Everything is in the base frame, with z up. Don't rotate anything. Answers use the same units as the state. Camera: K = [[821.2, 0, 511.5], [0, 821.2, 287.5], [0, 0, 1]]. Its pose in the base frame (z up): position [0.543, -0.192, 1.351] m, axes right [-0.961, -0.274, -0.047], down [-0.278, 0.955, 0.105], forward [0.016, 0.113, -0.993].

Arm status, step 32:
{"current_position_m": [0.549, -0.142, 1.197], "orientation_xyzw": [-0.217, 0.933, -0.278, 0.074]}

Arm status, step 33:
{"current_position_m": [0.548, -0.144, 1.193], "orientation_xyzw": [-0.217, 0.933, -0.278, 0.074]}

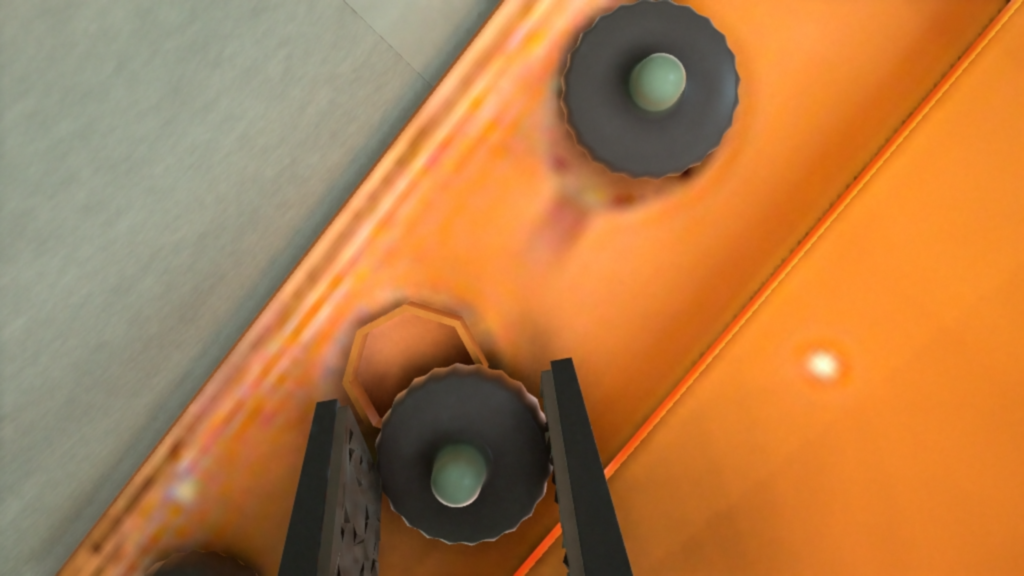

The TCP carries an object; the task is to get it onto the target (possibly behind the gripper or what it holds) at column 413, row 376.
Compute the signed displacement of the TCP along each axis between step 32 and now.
[-0.001, -0.002, -0.004]
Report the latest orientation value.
[-0.217, 0.933, -0.278, 0.074]
